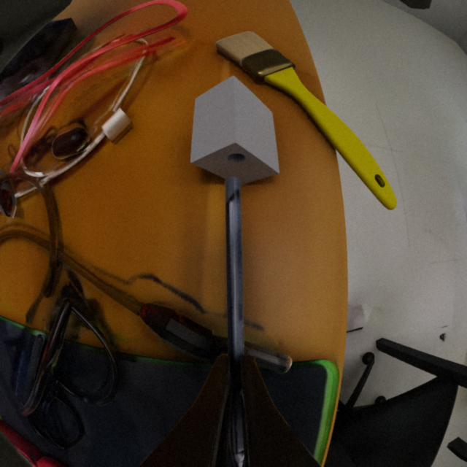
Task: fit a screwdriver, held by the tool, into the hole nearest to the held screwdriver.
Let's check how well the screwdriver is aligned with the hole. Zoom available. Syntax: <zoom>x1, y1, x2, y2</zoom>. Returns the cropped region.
<zoom>190, 140, 310, 260</zoom>
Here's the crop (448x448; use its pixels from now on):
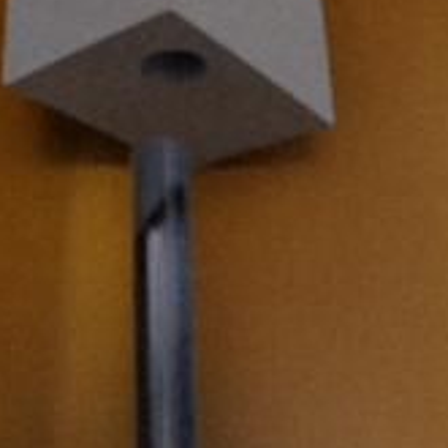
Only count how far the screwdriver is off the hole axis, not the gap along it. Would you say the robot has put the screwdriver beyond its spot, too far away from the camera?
Yes
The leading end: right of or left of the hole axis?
Left
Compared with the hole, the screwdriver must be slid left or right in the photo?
Right
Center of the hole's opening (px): (173, 67)
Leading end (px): (160, 149)
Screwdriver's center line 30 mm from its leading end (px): (164, 386)
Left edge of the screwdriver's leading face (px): (131, 149)
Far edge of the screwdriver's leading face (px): (160, 160)
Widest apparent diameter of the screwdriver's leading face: 56 px
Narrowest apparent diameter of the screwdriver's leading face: 23 px
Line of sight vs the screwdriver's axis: 65.6°
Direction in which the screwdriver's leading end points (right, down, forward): [-0.02, -0.98, 0.19]
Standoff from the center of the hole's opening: 10 mm
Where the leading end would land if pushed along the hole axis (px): (158, 81)
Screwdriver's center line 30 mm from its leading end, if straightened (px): (164, 386)
